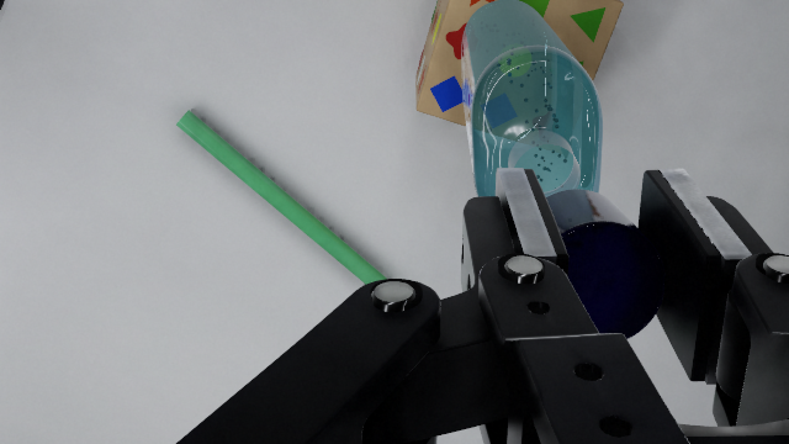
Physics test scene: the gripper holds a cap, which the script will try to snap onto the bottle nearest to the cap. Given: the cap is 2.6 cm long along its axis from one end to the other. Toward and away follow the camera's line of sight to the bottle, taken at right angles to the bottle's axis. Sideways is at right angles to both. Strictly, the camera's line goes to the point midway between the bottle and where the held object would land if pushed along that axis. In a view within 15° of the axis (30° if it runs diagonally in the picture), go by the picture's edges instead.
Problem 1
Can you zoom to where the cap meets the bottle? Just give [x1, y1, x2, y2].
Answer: [430, 40, 750, 360]
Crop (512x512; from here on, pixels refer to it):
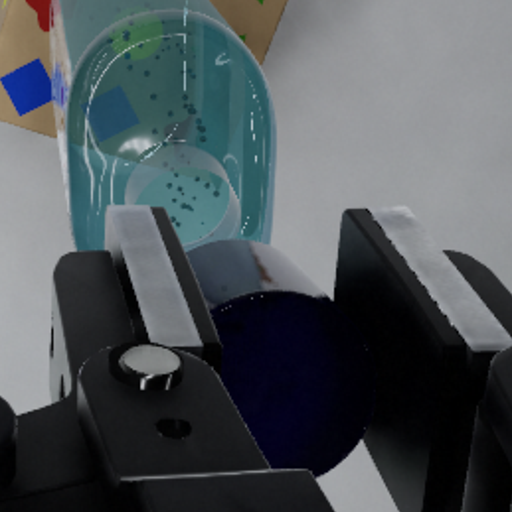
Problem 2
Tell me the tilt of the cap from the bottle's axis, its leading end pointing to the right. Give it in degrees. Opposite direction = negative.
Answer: -3.3
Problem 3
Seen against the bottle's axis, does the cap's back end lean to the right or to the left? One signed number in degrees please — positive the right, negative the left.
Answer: 3.3
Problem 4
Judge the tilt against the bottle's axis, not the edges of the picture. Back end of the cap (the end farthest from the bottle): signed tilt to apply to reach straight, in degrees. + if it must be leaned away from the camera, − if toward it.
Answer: 6.8°
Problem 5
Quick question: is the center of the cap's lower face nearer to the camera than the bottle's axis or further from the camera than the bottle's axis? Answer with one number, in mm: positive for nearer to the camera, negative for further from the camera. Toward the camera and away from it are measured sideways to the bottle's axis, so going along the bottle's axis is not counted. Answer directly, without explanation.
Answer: -6.6
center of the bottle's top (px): (180, 196)
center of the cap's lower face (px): (230, 324)
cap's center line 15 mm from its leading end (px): (252, 361)
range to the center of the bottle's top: 20.8 cm
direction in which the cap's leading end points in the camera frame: [0.03, -0.26, 0.96]
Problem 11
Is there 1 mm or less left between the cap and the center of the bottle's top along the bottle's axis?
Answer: no
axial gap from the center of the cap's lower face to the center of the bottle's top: 32.3 mm
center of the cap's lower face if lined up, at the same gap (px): (211, 280)
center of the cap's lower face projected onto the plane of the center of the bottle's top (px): (197, 235)
